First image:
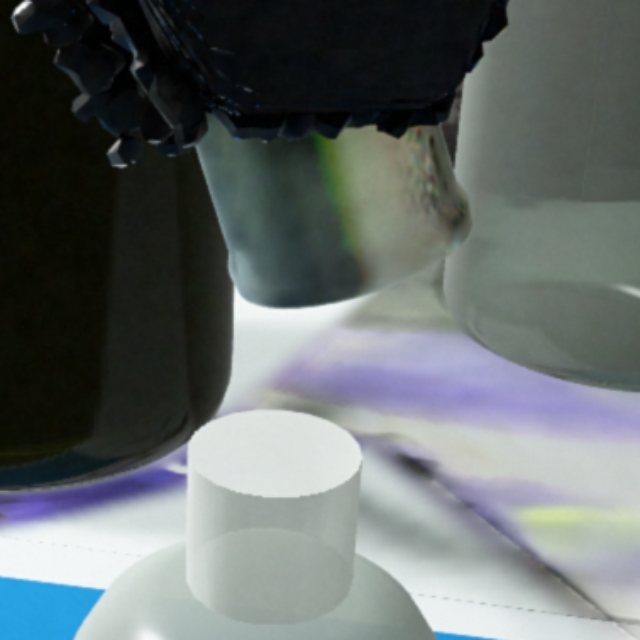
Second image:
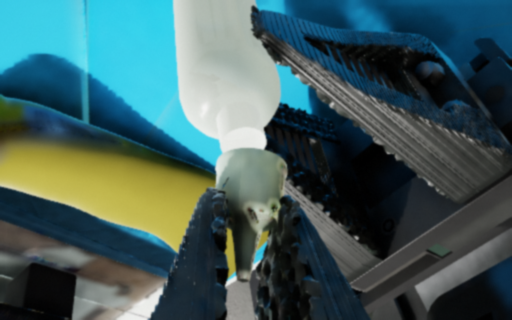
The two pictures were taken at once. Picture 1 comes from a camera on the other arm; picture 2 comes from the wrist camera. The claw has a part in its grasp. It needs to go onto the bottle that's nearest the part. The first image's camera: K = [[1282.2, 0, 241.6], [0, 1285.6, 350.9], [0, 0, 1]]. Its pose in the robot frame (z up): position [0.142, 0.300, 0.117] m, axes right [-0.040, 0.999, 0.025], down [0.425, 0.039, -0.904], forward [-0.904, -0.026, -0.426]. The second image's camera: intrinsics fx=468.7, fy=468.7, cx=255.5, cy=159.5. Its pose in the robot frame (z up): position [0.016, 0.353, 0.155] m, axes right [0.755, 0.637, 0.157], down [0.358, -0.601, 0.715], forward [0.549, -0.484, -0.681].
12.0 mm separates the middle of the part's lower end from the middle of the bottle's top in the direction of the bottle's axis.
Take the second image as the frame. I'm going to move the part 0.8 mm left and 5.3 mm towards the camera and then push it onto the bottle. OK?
Not yet. That move goes the wrong way. Swing the part's rear end 14.4° right and 12.8° towards the camera, pivoting on its leading end. Shift the part 0.8 mm left and 5.3 mm away from the camera. Then push it straight on.
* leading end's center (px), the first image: (352, 252)
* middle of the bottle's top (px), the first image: (274, 450)
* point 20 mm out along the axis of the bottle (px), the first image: (287, 134)
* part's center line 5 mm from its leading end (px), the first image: (329, 175)
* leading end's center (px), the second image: (251, 166)
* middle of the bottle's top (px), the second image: (243, 144)
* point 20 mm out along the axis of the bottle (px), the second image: (257, 212)
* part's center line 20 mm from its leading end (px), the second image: (244, 259)
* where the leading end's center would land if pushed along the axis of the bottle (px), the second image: (243, 127)
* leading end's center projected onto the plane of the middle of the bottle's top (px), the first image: (341, 427)
